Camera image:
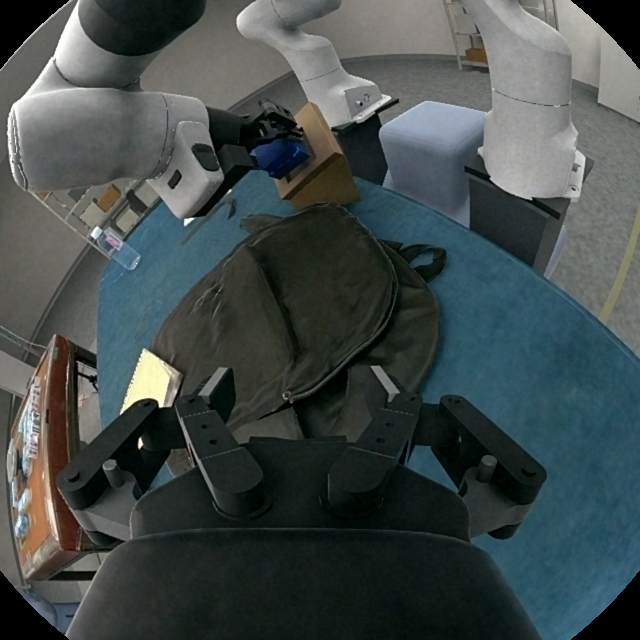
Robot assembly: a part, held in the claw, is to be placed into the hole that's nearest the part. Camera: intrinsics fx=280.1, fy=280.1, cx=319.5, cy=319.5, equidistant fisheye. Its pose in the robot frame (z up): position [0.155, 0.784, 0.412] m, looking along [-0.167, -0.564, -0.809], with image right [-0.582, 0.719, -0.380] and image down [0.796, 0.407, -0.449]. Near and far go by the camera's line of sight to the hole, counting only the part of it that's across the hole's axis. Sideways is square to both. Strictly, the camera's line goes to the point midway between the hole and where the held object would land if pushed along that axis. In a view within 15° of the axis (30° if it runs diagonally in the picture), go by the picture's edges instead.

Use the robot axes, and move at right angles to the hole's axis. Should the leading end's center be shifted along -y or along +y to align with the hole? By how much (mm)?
Unclear from this view: somewhere between 5.0 mm -y and 5.0 mm +y. I'd look again from closer, or from another side.
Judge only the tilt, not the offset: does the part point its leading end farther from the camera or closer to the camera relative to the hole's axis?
Farther
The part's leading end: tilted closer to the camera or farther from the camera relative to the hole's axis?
Farther
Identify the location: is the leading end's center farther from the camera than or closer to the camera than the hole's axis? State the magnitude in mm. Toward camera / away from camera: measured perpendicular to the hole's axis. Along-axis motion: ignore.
Hard to tell from this view: somewhere between 2.0 mm closer and 8.0 mm farther. A closer look or another angle would help.
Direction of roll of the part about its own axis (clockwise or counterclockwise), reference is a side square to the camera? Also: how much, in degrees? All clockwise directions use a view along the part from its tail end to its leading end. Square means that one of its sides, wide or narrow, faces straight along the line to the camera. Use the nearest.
33° clockwise
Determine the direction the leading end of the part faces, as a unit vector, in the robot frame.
[-0.58, -0.09, -0.81]
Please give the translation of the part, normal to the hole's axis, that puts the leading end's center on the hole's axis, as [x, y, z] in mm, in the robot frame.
[0.1, 0.0, -0.1]
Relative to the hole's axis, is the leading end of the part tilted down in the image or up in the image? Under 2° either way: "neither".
Down
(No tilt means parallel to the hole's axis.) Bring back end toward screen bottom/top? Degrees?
Toward screen bottom, 8°
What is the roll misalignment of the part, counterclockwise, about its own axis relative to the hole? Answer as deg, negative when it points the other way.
0
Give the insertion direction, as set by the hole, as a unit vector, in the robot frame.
[-0.68, 0.00, -0.73]
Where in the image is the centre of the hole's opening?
(294, 154)
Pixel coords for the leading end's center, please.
(289, 153)
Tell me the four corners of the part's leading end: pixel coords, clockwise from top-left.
(270, 151), (298, 127), (310, 156), (280, 180)
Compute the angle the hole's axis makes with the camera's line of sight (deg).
50
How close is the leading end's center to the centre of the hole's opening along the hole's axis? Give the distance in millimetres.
11.4 mm
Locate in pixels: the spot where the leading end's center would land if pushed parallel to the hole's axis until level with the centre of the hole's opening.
(294, 154)
